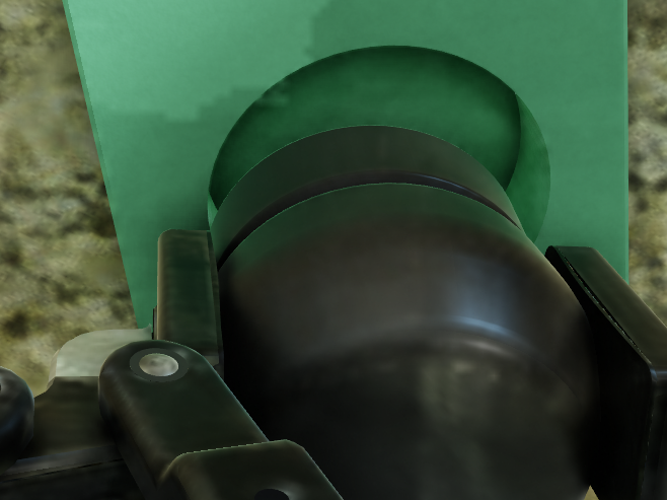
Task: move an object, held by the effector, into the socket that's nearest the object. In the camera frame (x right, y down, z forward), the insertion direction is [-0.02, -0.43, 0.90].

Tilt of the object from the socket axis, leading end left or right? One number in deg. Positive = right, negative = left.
2

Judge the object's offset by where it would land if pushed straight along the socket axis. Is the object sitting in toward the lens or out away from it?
out

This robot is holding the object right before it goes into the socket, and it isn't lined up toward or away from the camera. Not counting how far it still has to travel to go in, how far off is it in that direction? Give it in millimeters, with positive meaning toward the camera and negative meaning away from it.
-3.0 mm
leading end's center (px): (361, 260)
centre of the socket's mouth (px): (379, 201)
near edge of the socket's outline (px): (334, 54)
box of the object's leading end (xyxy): [205, 123, 519, 382]
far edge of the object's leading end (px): (398, 377)
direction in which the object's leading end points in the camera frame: [0.01, -0.43, 0.90]
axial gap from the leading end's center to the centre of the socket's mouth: 9.1 mm
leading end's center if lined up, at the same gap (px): (390, 235)
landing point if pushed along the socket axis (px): (350, 225)
